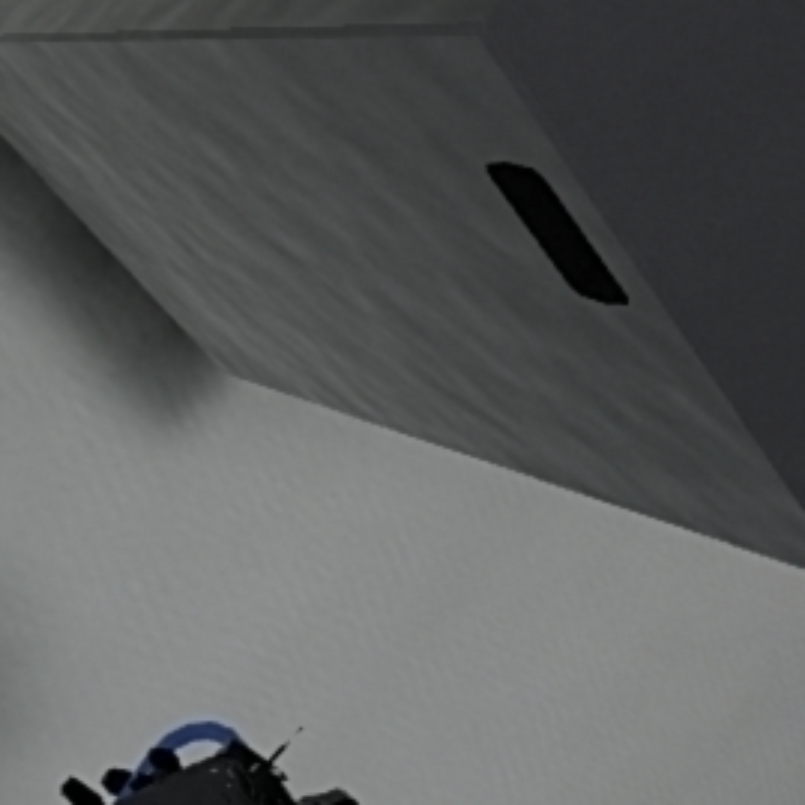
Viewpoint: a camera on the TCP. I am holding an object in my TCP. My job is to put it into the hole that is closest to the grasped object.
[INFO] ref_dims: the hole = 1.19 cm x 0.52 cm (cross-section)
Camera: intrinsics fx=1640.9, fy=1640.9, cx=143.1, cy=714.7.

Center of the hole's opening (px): (558, 235)
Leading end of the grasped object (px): (233, 728)
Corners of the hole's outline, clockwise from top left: (477, 159), (535, 164), (637, 310), (578, 298)
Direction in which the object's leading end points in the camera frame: [0.57, -0.82, -0.05]
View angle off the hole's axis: 67.7 degrees
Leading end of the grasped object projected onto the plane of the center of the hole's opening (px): (605, 273)

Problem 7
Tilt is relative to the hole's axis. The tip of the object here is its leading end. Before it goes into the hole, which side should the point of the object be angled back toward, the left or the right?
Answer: It should be angled back toward the right.

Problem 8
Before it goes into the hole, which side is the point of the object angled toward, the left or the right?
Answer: It's angled toward the left.

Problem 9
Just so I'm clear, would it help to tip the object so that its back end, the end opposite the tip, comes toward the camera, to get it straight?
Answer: Yes
